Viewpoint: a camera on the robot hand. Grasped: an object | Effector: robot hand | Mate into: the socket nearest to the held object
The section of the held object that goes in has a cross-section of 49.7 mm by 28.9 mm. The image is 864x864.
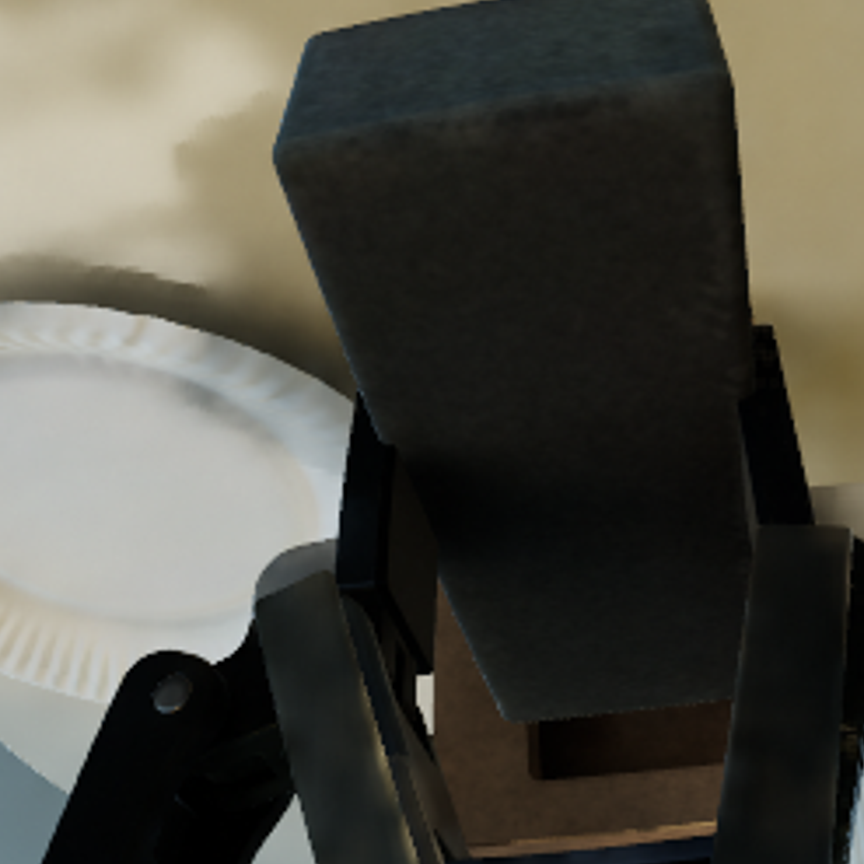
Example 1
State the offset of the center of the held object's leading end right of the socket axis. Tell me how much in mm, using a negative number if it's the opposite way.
-1

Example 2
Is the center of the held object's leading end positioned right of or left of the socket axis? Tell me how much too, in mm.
left, 1 mm

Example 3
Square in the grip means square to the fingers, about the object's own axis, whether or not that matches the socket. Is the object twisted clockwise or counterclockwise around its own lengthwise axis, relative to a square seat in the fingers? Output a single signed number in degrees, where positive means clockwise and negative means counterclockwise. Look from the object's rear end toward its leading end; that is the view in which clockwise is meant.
-0.9

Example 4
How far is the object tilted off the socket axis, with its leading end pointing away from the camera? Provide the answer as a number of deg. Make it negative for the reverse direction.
-3.1

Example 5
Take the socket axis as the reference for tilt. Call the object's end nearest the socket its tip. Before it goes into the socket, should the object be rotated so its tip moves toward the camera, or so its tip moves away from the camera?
It should be rotated so its tip moves away from the camera.

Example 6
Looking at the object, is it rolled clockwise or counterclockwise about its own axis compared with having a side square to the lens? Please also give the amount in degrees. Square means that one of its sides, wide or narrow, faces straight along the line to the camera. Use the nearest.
clockwise, 6.2°

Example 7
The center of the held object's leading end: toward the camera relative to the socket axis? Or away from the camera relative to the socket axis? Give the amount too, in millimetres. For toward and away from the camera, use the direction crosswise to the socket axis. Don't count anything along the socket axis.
toward, 2 mm

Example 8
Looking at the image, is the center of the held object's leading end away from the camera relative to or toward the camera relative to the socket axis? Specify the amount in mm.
toward, 2 mm

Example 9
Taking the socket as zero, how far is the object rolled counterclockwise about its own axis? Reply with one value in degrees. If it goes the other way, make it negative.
1.0

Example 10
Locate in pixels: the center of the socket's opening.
(647, 704)

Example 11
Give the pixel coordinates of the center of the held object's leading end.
(630, 650)

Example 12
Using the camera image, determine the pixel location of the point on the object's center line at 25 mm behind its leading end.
(613, 573)

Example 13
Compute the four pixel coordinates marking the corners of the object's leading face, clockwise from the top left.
(502, 605), (748, 571), (770, 697), (505, 731)

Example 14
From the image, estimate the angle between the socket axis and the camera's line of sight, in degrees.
26.3°

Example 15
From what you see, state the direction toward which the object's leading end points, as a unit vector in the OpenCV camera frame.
[0.10, 0.62, 0.78]

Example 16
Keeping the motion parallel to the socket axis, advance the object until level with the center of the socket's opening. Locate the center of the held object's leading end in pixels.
(645, 714)

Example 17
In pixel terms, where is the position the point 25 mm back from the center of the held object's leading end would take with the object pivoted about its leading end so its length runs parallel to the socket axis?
(615, 580)
